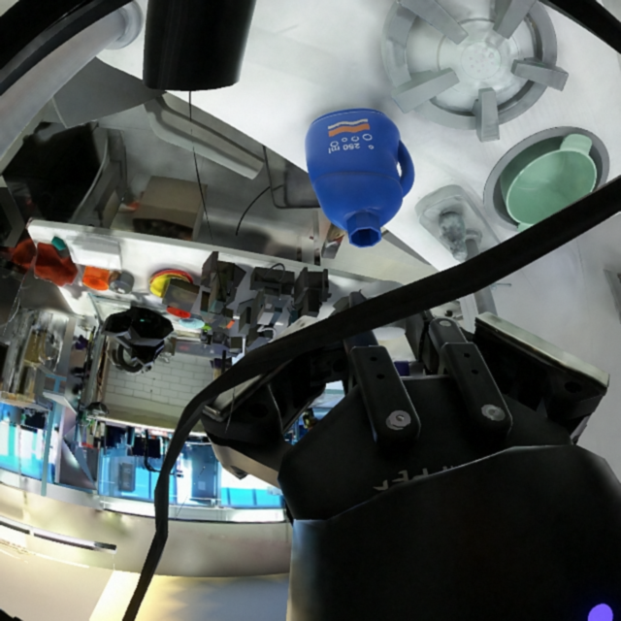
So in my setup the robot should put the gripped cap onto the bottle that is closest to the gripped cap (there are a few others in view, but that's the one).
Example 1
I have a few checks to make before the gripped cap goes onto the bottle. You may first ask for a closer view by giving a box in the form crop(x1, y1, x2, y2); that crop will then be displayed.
crop(300, 180, 470, 350)
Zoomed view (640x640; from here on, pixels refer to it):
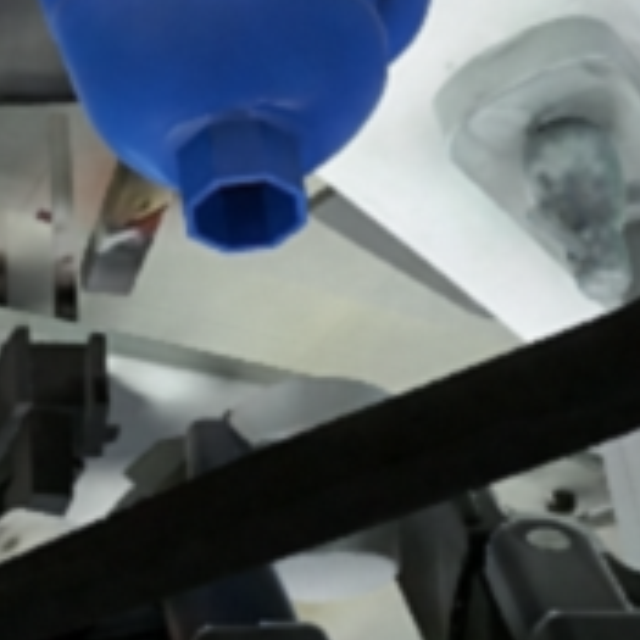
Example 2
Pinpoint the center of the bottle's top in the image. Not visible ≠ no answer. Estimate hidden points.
(246, 215)
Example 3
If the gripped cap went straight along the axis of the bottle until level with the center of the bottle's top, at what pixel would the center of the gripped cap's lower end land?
(287, 222)
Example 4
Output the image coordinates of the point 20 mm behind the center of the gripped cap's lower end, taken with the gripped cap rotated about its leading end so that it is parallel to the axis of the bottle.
(333, 553)
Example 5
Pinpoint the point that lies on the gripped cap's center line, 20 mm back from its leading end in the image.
(328, 554)
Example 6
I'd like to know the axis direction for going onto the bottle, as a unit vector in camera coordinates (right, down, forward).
[-0.02, -0.90, 0.43]
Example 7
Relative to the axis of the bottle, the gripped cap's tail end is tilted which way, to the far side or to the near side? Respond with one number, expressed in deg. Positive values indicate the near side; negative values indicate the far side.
0
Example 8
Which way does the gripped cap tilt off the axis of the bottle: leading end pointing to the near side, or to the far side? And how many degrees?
0°
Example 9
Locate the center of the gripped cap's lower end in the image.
(316, 419)
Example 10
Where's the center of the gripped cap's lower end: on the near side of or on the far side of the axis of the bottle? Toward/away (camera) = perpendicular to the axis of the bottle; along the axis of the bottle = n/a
Far side
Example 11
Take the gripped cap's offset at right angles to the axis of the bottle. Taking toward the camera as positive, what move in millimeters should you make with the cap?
3.2 mm
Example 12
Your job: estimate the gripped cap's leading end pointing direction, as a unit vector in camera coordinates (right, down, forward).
[0.02, -0.91, 0.42]
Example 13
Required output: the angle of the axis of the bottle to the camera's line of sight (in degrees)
52°
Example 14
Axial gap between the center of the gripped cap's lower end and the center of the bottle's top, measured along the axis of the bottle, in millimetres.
34.3 mm
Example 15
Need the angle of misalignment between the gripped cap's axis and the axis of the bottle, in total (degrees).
2°
